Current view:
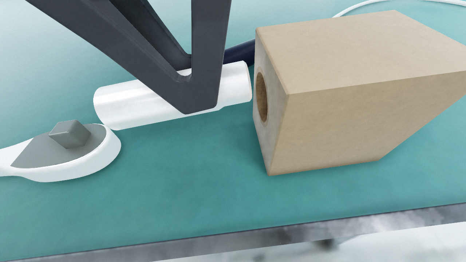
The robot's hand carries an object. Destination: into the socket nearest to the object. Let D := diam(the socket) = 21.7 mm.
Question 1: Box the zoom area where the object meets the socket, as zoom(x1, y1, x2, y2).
zoom(40, 0, 290, 250)
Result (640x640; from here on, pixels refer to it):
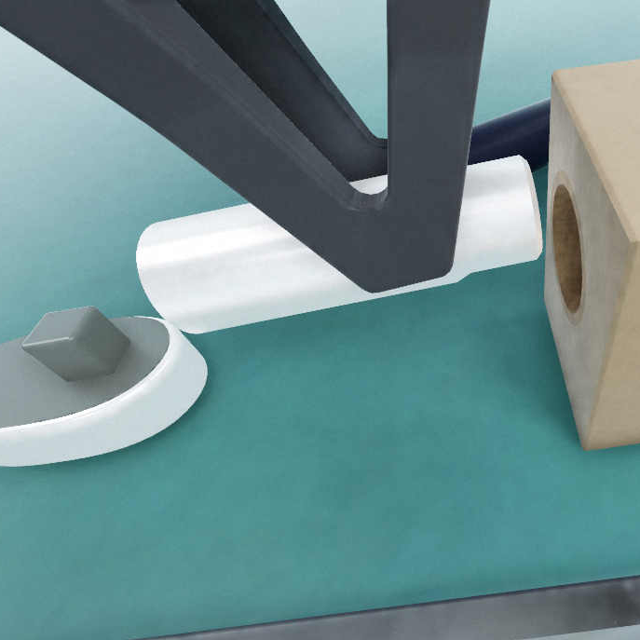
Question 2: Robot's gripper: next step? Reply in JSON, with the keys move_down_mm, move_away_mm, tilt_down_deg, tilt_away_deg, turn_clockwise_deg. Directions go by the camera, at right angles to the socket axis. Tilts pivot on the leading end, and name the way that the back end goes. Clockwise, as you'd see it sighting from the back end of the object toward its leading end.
{"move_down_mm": 7.9, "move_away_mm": -4.8, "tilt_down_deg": -4, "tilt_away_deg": -2, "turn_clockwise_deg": 0}
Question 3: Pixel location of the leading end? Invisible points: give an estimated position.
(532, 207)
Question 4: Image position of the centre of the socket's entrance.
(565, 250)
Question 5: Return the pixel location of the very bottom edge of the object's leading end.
(541, 258)
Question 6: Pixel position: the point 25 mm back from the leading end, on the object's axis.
(395, 235)
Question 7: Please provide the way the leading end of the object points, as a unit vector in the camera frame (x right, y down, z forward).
[0.98, -0.19, -0.03]
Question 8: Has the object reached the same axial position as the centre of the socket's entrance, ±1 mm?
No
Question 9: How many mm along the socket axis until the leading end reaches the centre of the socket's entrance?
4 mm
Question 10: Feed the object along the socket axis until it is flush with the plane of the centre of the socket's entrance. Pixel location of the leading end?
(555, 204)
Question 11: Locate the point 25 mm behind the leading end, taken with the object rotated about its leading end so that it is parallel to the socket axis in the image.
(392, 226)
